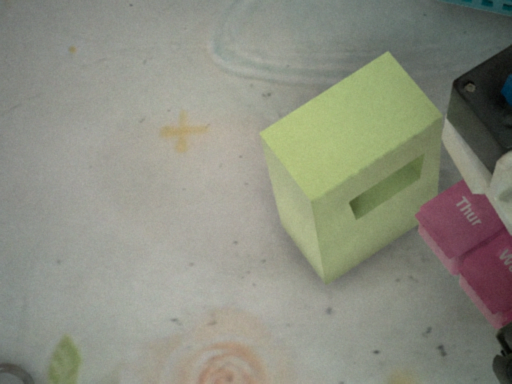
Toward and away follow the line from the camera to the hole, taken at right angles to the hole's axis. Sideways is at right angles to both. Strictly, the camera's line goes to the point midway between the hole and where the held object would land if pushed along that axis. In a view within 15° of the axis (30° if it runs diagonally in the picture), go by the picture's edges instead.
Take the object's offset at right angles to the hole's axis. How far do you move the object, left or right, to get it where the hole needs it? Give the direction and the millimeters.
17.2 mm left
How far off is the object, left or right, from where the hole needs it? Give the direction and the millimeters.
17.2 mm right
